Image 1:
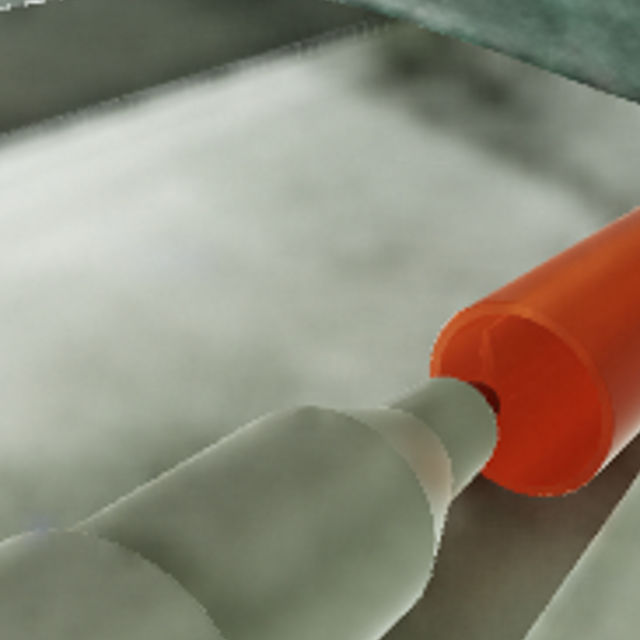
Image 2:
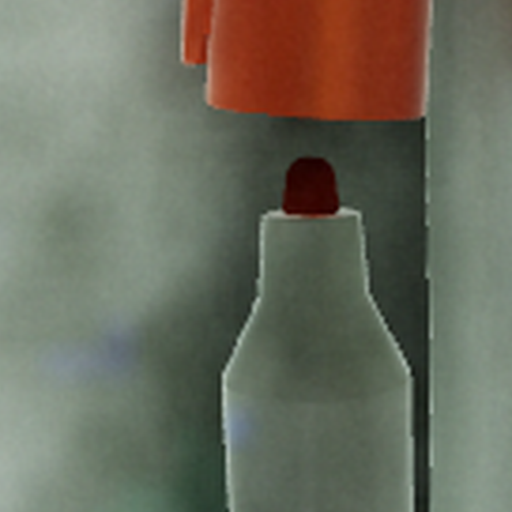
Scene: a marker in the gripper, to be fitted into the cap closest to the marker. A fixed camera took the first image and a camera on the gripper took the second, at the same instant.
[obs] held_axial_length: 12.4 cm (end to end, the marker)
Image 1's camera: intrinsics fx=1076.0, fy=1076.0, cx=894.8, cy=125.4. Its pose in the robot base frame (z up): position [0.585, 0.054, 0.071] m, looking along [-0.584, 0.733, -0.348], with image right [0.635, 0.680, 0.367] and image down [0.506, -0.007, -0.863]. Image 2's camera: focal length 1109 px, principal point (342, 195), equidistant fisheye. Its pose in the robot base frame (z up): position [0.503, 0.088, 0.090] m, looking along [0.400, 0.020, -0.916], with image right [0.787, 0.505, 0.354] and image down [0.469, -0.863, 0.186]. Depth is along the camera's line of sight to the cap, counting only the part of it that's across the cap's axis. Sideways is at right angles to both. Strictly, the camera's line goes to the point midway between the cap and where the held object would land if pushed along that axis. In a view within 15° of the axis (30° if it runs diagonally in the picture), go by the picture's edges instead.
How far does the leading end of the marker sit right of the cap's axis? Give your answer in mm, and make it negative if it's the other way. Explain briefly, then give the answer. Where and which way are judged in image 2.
Leading end at (309, 156), cap at (315, 107)
Gap along the axis ≈ 3.3 mm
Pushed straight in, it lands at (312, 110)
Its miss has a component of 3.2 px left
Scale that way ≈ 13.97 px/mm
Offset = 3.2 / 13.97 = 0.2 mm
=> -0.2
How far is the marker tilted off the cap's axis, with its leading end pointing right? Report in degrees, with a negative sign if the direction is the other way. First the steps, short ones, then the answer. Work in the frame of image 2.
Leading end at (309, 156)
20 mm back along its center line: (317, 427)
If it were straight, that would be at (296, 421)
The difference has a component of 21.6 px right
At about 13.42 px/mm, that's 21.6 / 13.42 = 1.6 mm
Its tail end leans asin(1.6 / 20) = 5° that way, so its leading end points left
=> -5
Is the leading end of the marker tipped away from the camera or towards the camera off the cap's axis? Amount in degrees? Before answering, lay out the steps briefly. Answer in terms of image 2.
Leading end at (309, 156)
20 mm back along its center line: (317, 427)
If it were straight, that would be at (296, 421)
The difference has a component of 5.9 px towards the camera
At about 4.85 px/mm, that's 5.9 / 4.85 = 1.2 mm
Its tail end leans asin(1.2 / 20) = 3° that way, so its leading end points away from the camera
=> Away, 3°
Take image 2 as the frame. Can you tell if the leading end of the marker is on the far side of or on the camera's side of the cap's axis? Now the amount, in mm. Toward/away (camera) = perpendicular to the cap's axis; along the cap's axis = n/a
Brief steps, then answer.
Image 2: leading end at (309, 156), cap at (315, 107)
Image 1: leading end at (486, 397), cap at (518, 401)
Let g be the gap along the axis, d the offset away from image 2's camera, and s the offset to the right in image 2
s ≈ -0.2 mm
In image 2 it looks 3.5 mm out along the axis: 1.0 g - 0.09 d = 3.5
In image 1 it looks -1.6 mm across the axis (down is positive): 0.73 d + 0.68 s = -1.6
Solving: g = 3.3 mm, d = -2.0 mm
=> Camera's side, 2.0 mm
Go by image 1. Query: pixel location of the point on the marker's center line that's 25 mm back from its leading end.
(195, 618)
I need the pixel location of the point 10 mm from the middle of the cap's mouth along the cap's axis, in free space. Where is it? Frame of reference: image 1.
(426, 473)
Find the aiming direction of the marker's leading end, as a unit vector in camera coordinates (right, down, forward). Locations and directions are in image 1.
[0.20, -0.19, 0.96]
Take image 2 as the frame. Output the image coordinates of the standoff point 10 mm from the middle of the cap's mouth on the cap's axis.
(308, 242)
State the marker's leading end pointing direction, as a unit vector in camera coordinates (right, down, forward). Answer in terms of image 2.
[-0.02, -0.99, -0.11]
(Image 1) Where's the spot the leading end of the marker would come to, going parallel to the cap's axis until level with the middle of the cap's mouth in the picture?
(514, 376)
